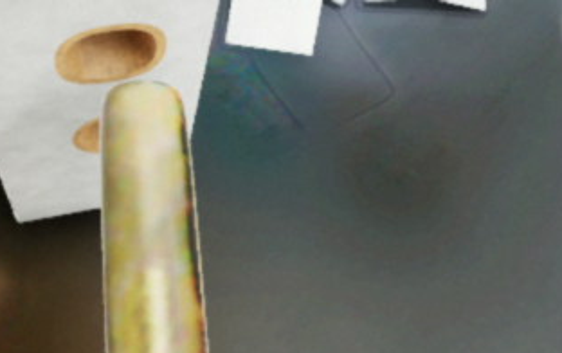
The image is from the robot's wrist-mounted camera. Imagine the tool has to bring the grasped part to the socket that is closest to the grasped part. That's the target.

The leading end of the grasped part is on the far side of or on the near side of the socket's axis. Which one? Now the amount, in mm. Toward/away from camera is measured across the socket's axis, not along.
near side, 4 mm

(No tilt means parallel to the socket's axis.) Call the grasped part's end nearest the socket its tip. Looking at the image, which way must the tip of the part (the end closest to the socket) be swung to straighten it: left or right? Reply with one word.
left

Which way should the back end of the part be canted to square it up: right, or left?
It should be canted right.
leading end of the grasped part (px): (141, 92)
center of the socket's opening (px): (111, 55)
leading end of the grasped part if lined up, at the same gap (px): (123, 110)
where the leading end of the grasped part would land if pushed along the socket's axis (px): (128, 35)
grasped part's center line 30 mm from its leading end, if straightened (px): (189, 294)
